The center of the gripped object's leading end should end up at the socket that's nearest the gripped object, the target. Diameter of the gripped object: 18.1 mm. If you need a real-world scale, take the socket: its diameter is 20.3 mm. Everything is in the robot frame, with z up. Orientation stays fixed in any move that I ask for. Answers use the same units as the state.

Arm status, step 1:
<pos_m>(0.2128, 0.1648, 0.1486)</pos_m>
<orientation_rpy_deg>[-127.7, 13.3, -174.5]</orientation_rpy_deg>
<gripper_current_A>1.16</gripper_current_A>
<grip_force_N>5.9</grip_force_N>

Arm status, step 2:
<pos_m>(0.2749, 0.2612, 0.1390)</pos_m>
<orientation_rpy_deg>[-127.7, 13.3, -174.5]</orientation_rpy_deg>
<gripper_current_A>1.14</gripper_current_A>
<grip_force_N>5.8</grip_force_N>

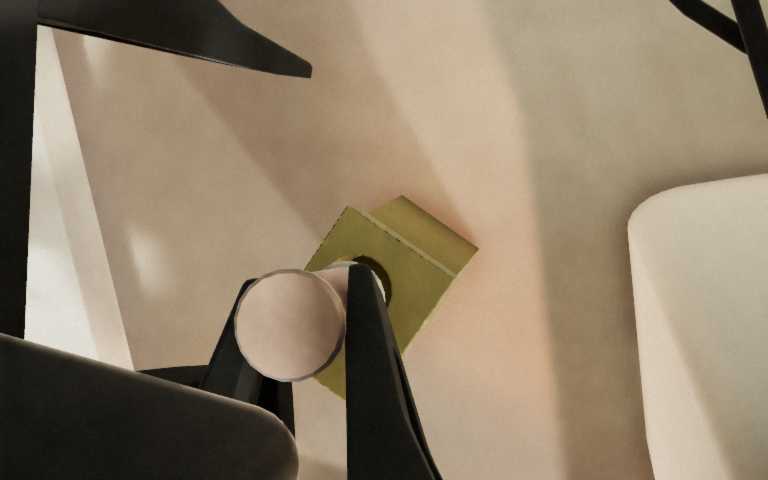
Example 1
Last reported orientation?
[-127.7, 13.3, -174.5]

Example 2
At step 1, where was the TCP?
(0.2128, 0.1648, 0.1486)

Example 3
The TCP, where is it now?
(0.2749, 0.2612, 0.1390)
